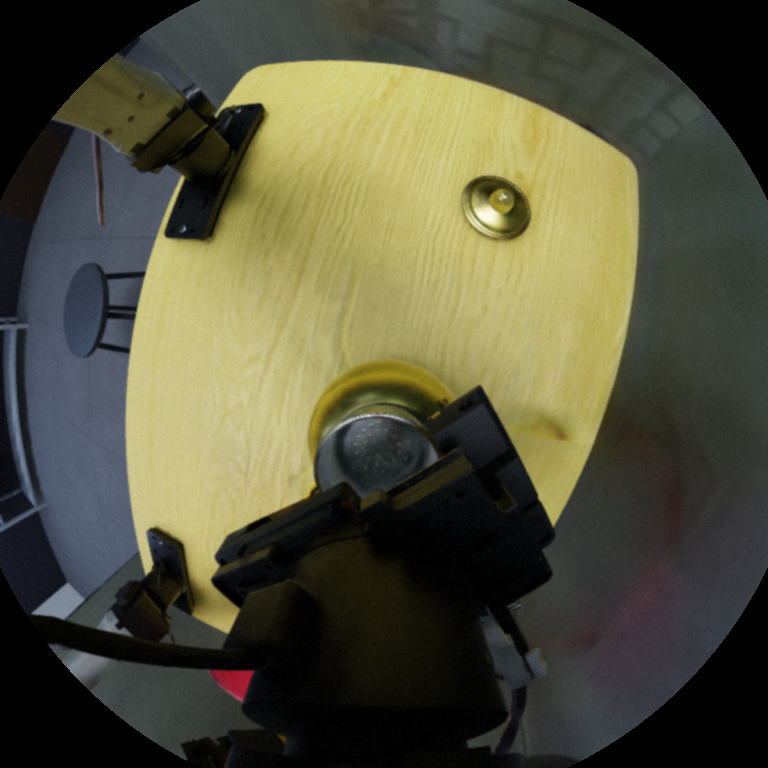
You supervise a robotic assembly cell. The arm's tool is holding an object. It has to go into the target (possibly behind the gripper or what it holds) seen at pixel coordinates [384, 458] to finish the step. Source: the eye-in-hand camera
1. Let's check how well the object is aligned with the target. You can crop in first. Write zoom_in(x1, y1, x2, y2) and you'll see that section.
zoom_in(280, 310, 530, 560)
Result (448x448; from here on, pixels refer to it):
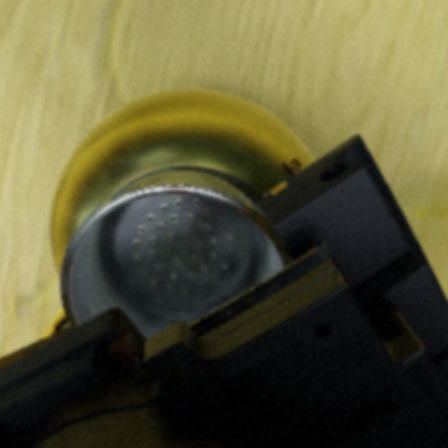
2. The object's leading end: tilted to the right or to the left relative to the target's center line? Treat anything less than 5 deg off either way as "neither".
neither
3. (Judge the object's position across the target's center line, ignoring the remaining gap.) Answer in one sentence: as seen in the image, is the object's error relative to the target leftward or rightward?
Its error is leftward.
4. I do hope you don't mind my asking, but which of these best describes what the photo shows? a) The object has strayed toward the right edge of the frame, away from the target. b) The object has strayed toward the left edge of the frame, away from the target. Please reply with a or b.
b
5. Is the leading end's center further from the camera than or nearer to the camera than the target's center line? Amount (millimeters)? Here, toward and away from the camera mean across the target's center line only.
Nearer, 7.1 mm
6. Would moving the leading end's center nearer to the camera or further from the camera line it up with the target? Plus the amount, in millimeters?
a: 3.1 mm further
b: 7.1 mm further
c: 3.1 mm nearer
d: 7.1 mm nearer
b
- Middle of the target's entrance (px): (188, 265)
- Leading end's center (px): (182, 249)
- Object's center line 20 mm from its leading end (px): (179, 269)
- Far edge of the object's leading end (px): (175, 317)
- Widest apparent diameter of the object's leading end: 155 px
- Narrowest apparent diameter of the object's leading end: 143 px
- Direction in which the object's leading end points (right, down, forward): [0.03, -0.14, 0.99]
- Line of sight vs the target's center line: 23 deg
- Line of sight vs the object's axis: 21 deg
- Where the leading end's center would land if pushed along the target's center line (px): (182, 247)
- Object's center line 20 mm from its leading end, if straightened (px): (179, 269)
